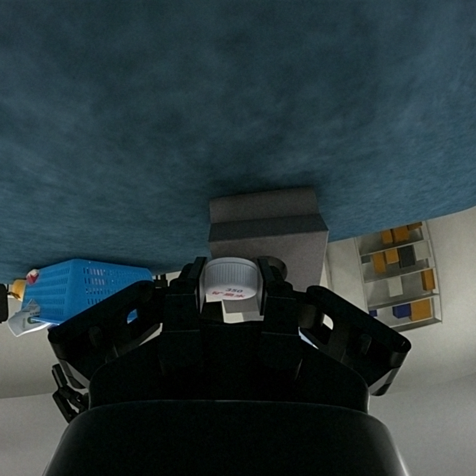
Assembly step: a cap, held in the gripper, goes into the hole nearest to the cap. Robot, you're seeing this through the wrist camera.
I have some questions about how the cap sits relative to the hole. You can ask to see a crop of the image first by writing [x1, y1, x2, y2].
[100, 150, 310, 360]
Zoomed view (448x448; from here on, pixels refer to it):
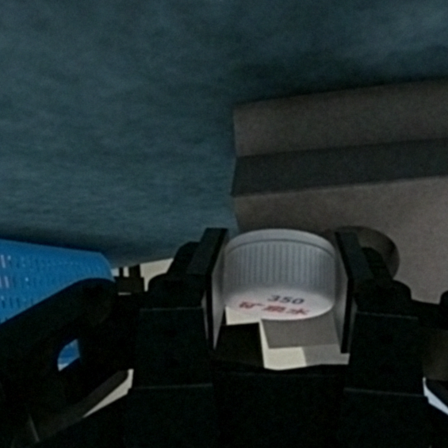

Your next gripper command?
Tilt the cap's rear end 3 degrees to the right and 23 degrees toward the viewer, pivoting on its leading end. Move the cap 22 mm to the right and 24 mm away from the viewer. Then push it straight in.

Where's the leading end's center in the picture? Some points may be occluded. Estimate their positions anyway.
(279, 252)

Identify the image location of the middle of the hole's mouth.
(346, 266)

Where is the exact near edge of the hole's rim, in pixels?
(346, 225)

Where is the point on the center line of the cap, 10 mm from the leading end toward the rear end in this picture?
(279, 283)

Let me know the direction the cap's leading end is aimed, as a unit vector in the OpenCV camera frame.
[0.01, -0.86, 0.51]

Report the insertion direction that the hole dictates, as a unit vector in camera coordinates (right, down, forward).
[-0.01, -0.60, 0.80]

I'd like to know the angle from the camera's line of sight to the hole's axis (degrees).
46

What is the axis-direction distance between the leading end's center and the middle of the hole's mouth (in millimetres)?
16

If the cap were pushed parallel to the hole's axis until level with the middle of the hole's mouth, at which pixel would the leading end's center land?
(280, 218)

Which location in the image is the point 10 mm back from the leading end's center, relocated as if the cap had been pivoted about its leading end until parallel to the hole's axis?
(279, 276)

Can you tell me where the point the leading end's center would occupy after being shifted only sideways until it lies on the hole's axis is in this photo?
(350, 299)
